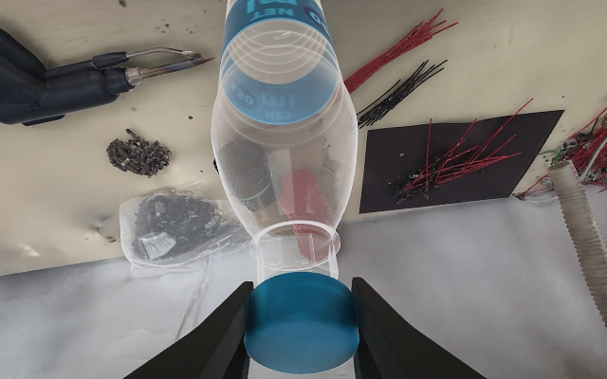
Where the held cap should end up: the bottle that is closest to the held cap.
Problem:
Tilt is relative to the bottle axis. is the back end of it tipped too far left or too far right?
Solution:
left
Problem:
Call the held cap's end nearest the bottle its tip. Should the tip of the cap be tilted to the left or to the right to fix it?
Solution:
The tip should be tilted to the left.
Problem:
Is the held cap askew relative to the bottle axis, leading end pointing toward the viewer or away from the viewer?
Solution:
Away
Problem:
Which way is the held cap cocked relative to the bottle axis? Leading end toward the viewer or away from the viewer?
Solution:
Away
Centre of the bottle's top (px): [298, 283]
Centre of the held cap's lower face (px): [301, 304]
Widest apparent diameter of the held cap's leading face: 106 px
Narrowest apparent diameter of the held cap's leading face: 62 px
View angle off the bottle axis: 65°
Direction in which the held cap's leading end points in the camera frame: [-0.01, -0.61, 0.79]
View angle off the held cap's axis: 56°
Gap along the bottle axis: 6.8 mm
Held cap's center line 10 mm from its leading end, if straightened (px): [304, 338]
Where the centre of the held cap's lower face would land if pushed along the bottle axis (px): [299, 284]
